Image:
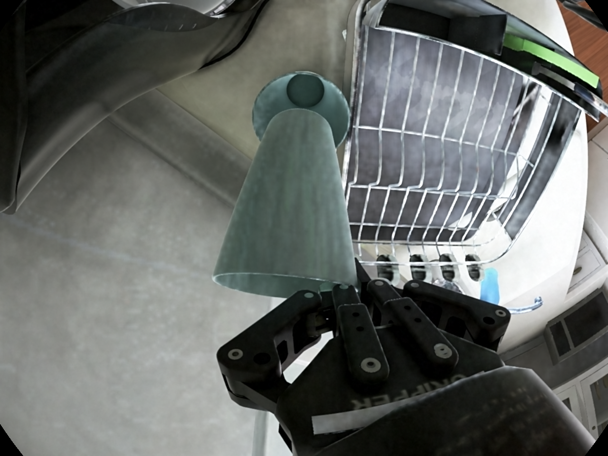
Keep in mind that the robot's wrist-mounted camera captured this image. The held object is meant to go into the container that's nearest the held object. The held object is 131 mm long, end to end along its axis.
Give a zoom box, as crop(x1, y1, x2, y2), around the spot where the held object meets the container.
crop(140, 30, 480, 370)
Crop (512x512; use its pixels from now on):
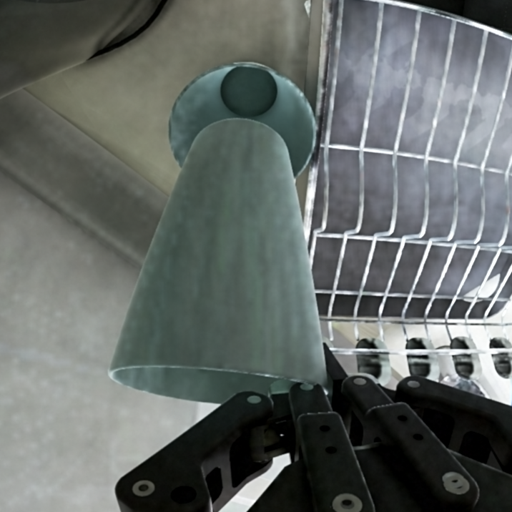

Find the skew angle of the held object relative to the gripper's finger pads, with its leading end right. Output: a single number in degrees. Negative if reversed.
+7

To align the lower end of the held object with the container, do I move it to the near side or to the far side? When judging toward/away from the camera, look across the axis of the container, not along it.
near side

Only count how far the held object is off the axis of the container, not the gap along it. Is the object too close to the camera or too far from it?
Too far

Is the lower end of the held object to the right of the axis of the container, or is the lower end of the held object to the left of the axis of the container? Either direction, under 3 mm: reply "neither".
neither

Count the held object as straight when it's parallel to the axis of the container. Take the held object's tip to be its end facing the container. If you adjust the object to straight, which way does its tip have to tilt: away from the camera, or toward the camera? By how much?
Away from the camera, 23 degrees

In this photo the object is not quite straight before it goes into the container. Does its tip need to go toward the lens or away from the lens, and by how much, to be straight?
Away from the lens, 23°

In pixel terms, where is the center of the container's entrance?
[241, 135]

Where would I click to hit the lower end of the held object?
[240, 151]

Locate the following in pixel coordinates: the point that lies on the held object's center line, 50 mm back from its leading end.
[232, 223]

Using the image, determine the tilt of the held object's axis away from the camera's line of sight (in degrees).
45°

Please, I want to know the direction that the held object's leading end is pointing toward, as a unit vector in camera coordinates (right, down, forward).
[0.07, -0.92, 0.39]

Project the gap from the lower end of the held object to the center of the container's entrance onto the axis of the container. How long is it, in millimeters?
15.6 mm

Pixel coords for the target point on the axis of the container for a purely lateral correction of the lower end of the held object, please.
[240, 144]

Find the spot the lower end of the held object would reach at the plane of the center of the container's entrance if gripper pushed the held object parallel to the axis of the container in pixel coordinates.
[241, 142]
